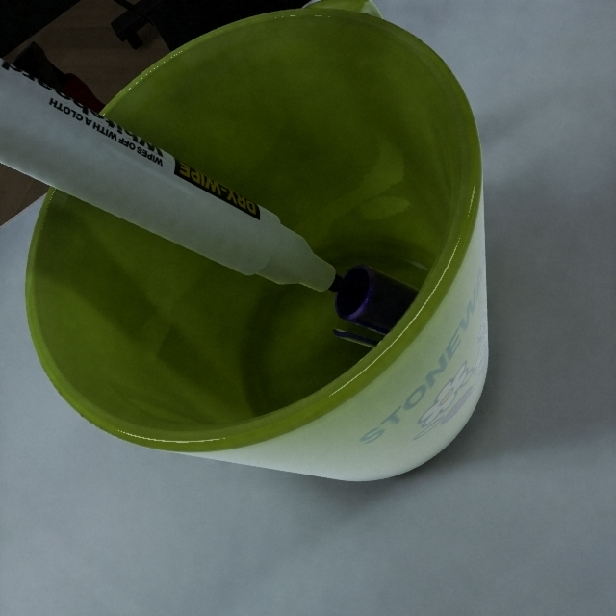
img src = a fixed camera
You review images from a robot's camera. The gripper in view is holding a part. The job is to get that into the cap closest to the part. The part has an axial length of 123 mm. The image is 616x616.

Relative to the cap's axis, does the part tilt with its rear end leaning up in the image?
yes
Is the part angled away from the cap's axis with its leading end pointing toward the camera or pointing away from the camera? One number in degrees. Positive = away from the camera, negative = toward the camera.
8
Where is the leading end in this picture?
(345, 288)
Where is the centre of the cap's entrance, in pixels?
(352, 291)
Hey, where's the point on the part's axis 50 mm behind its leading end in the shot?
(173, 200)
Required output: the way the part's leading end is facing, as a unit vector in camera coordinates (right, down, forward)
[0.73, 0.32, 0.61]
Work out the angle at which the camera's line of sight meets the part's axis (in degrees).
50°
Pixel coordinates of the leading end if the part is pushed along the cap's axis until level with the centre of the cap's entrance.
(352, 291)
